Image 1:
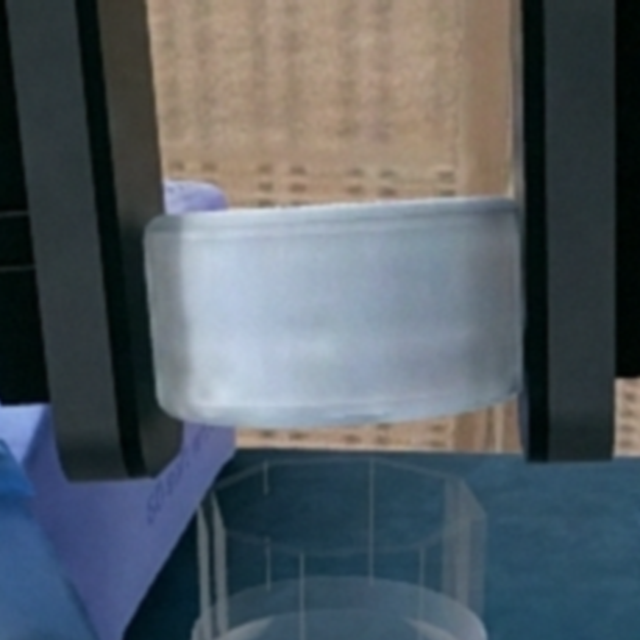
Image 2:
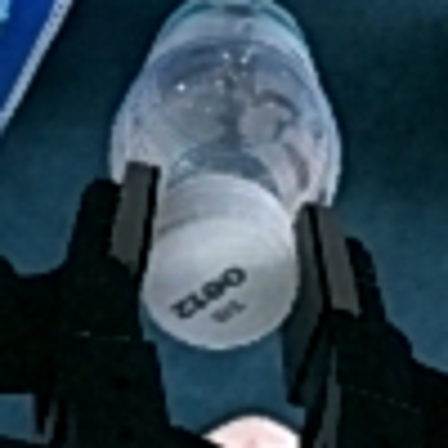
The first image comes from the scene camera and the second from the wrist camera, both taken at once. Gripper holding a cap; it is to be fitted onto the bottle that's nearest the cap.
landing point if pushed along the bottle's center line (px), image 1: (342, 501)
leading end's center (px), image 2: (217, 238)
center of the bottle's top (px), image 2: (220, 222)
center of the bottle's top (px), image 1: (339, 502)
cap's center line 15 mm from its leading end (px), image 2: (217, 282)
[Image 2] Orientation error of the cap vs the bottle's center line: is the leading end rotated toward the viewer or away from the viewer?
toward
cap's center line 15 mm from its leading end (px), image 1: (332, 218)
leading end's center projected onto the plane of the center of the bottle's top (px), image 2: (218, 223)
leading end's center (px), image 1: (343, 404)
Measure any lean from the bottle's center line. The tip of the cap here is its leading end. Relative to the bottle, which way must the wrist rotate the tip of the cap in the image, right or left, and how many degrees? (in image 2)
Right, 2 degrees
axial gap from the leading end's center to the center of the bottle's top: 0.009 m
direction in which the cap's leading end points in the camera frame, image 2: [0.02, -0.41, 0.91]
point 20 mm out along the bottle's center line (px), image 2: (217, 260)
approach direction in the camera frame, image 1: [-0.01, 0.90, 0.44]
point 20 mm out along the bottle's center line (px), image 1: (339, 267)
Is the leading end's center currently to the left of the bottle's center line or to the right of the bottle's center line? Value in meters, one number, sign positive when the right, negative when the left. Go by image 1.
0.000
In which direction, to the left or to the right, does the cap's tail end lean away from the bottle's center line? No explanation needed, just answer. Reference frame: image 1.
left
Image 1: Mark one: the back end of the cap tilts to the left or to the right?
left
